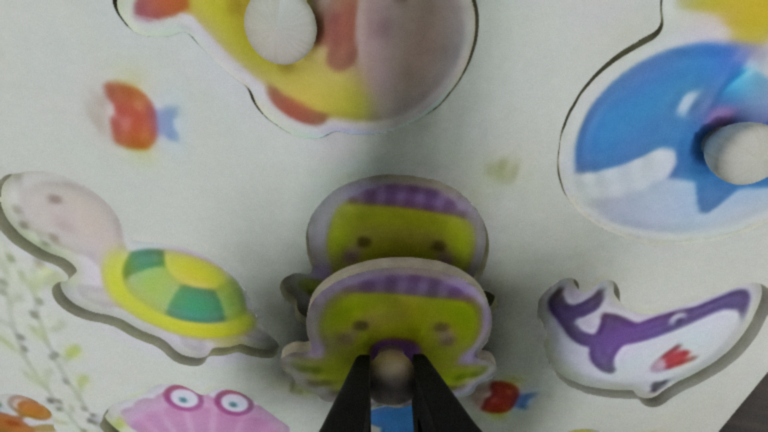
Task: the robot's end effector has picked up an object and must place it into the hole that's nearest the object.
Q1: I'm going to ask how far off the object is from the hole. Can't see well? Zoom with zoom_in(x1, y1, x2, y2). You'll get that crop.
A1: zoom_in(220, 52, 600, 432)
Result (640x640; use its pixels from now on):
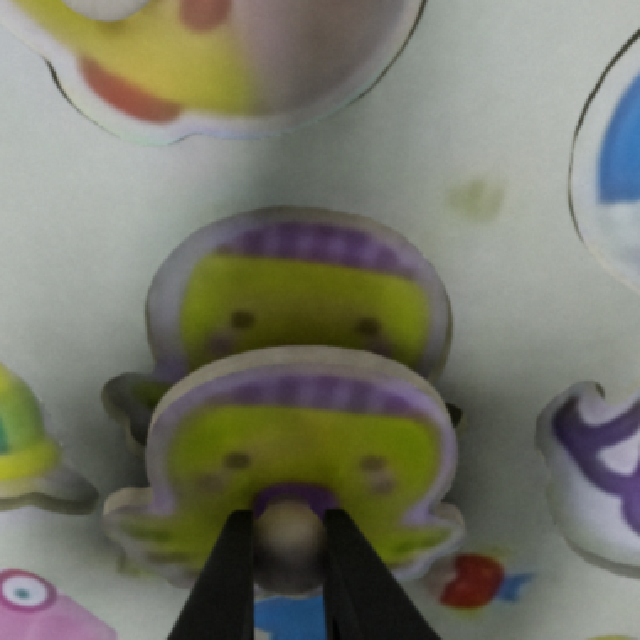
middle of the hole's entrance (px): [291, 383]
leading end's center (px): [291, 489]
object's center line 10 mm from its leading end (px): [295, 544]
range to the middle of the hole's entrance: 11.5 cm
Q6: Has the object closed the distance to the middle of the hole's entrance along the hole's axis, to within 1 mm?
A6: no
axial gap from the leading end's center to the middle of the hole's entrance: 9.4 mm
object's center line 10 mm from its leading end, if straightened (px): [293, 539]
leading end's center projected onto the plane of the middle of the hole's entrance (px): [290, 449]
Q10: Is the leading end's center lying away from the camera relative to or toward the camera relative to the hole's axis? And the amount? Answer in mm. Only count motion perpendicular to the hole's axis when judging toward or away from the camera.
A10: away, 14.0 mm
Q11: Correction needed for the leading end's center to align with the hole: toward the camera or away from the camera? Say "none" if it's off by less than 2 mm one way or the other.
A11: toward
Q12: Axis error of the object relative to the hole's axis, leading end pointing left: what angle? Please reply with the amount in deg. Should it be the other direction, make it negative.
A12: 1.3
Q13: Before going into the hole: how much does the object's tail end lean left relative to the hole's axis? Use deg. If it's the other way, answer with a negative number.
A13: -1.3
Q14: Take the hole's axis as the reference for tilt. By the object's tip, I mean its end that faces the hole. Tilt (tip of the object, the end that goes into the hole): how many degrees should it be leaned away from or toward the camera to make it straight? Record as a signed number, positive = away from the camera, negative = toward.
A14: 6.9°
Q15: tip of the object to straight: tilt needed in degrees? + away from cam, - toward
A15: +6.9°
